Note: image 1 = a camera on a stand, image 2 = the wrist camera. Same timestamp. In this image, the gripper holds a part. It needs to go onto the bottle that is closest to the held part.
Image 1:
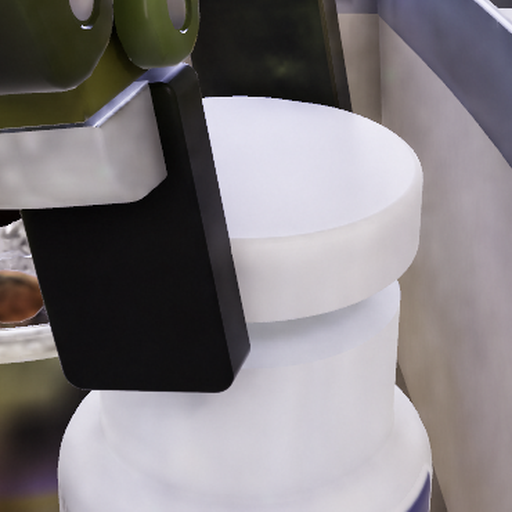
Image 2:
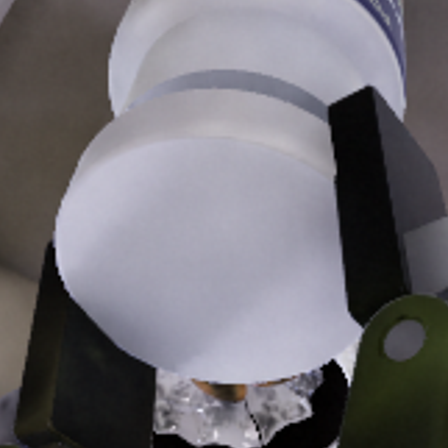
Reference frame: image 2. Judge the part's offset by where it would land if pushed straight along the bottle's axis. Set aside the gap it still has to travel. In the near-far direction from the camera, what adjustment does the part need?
Move it nearer the camera.
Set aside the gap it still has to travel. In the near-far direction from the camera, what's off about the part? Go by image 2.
It's too far from the camera.
